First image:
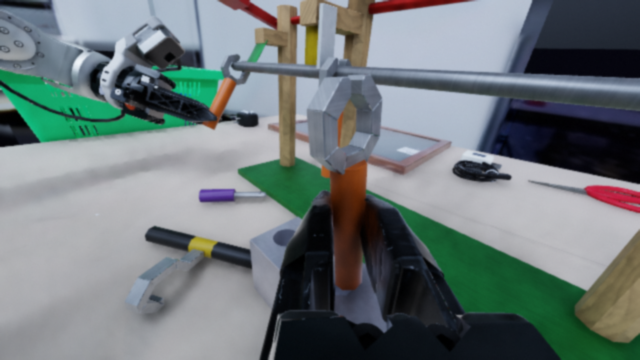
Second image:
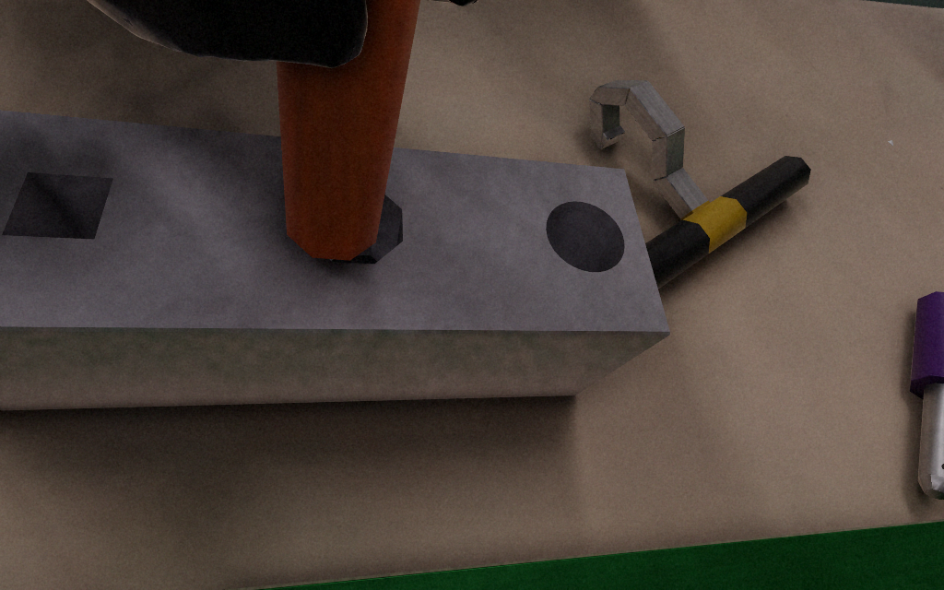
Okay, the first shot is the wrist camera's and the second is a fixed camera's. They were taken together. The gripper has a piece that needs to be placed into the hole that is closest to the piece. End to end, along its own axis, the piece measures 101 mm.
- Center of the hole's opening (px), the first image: [337, 280]
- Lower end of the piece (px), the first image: [347, 278]
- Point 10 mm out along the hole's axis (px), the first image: [339, 267]
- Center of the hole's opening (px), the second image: [355, 222]
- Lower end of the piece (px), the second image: [333, 226]
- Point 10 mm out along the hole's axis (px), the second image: [355, 188]
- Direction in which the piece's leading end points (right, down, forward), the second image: [-0.27, 0.52, 0.81]
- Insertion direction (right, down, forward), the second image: [-0.22, 0.44, 0.87]
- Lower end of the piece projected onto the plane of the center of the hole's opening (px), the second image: [333, 234]
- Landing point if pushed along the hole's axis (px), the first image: [346, 282]
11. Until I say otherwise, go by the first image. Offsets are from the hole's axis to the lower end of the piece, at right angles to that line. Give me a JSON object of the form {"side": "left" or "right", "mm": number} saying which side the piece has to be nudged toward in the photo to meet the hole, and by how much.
{"side": "left", "mm": 4.8}
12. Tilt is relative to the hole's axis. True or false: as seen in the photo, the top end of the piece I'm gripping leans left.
True
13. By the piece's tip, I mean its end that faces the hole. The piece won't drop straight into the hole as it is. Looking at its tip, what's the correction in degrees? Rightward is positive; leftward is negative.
-6°
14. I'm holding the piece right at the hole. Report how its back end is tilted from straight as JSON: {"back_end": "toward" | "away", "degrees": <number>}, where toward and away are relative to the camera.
{"back_end": "toward", "degrees": 2}
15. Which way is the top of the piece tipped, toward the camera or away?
toward
